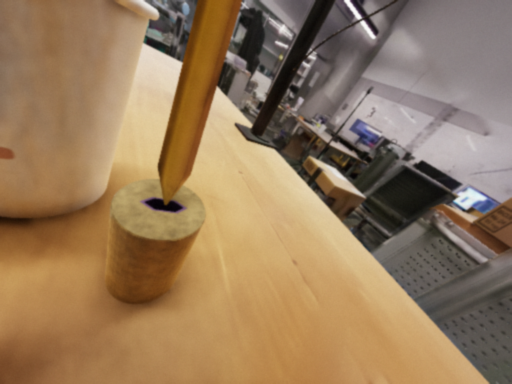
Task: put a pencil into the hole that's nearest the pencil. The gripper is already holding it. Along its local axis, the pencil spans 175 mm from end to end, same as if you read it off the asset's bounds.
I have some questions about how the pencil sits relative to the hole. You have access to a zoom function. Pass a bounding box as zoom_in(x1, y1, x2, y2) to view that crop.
zoom_in(90, 80, 240, 230)
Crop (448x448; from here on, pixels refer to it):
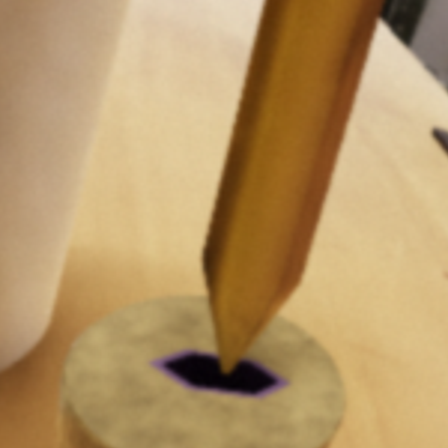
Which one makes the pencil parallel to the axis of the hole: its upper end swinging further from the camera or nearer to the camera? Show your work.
If it were straight, the pencil would be seen about 46° from end-on
It's seen about 64° from end-on
Its upper end leans 64 - 46 = 18° further from the camera, so its lower end points nearer to the camera
So: Nearer
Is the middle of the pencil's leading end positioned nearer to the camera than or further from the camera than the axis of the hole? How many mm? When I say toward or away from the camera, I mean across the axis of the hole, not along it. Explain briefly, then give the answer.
Lower end at (225, 373), hole at (223, 374)
Gap along the axis ≈ 0.5 mm
Pushed straight in, it lands at (224, 375)
Its miss has a component of 1.0 px nearer to the camera
Scale that way ≈ 5.11 px/mm
Offset = 1.0 / 5.11 = 0.2 mm
So: 0.2 mm nearer
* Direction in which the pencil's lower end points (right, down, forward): [-0.36, 0.90, 0.24]
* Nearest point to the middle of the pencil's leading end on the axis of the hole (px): (224, 371)
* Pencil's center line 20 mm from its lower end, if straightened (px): (260, 257)
